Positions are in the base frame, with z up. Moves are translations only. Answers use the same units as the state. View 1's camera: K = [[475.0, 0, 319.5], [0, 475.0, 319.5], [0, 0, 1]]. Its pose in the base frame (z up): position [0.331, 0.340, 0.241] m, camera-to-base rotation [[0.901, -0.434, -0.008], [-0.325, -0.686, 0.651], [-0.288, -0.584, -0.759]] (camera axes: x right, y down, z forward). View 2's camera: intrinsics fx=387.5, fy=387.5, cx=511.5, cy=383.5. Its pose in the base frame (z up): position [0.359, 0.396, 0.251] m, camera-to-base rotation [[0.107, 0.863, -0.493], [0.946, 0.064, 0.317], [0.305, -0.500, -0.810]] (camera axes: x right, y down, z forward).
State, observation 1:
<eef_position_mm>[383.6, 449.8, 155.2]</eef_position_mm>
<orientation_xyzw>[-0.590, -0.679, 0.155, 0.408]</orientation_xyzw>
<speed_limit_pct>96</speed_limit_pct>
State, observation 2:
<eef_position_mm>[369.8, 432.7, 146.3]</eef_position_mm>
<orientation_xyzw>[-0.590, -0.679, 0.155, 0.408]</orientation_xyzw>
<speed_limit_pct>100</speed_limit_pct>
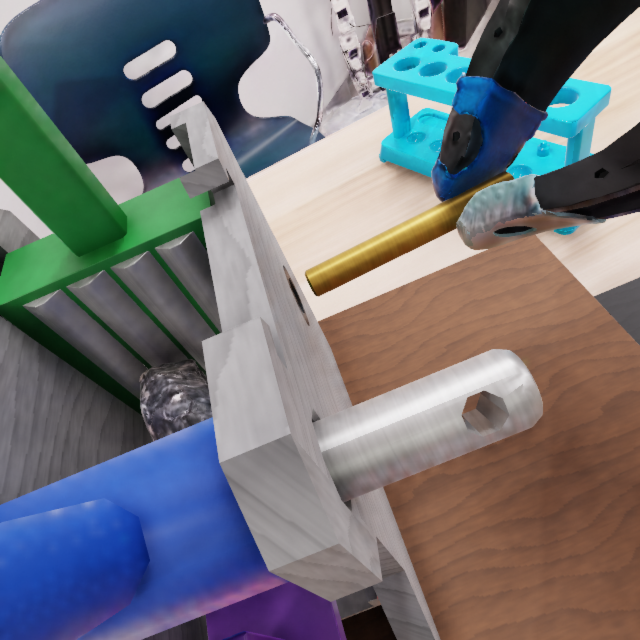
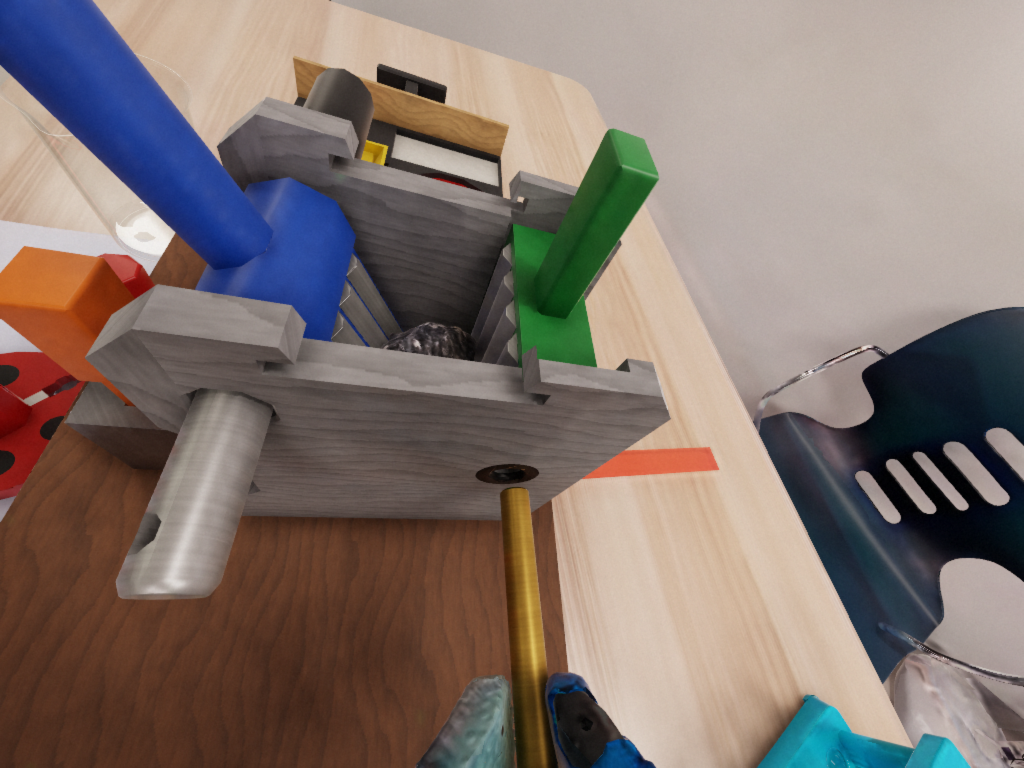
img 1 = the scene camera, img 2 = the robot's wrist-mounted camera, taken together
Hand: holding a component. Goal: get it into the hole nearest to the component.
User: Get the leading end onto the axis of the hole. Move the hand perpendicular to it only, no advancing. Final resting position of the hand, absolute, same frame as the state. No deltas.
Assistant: [369.7, 430.9, 146.1]
